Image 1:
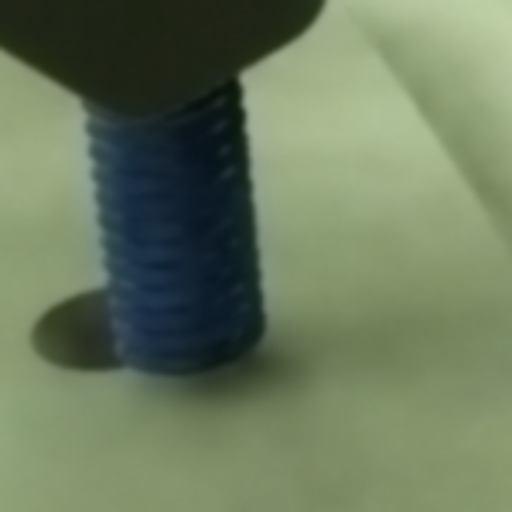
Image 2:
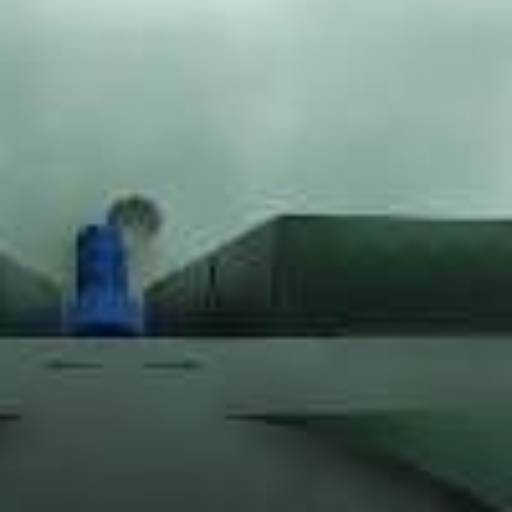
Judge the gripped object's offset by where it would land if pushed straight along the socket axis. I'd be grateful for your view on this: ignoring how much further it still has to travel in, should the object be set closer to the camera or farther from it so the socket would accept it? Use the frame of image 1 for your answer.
farther
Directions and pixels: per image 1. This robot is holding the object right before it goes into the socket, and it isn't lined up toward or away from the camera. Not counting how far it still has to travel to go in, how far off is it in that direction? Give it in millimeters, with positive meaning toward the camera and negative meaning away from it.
+5.2 mm
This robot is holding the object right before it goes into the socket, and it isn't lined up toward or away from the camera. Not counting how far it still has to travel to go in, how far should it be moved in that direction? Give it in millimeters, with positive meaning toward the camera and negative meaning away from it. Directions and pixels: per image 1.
-5.2 mm
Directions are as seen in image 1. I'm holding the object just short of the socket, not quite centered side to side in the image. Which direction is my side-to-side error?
Rightward.
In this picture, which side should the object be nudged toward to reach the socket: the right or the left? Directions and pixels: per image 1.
It should be nudged toward the left.
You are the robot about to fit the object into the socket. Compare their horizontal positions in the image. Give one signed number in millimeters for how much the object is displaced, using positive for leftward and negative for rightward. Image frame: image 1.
-3.8 mm
